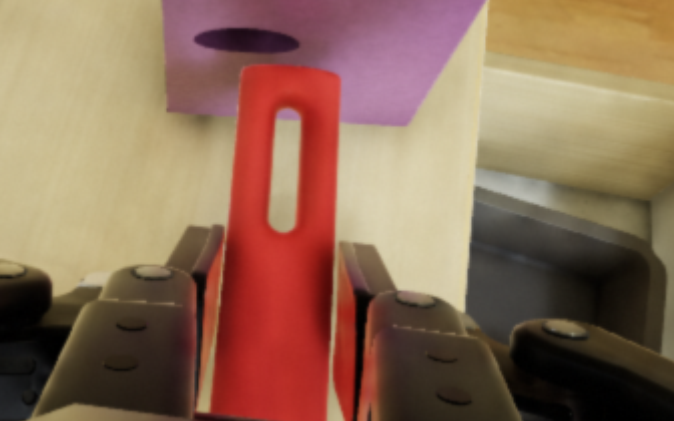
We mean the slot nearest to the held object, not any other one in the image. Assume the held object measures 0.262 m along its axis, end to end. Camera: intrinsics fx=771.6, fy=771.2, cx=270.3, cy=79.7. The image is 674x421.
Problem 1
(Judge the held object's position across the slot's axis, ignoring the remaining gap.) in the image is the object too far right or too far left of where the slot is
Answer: too far right
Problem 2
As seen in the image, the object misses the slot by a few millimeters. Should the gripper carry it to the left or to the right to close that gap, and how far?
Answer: To the left, 10 mm
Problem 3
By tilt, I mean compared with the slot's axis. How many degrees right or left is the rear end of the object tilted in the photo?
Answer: 4° left.
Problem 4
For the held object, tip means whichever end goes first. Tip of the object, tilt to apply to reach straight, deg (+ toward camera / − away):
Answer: -2°
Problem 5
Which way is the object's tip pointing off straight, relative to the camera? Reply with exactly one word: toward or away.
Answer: toward
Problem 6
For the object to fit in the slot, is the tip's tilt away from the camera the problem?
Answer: No
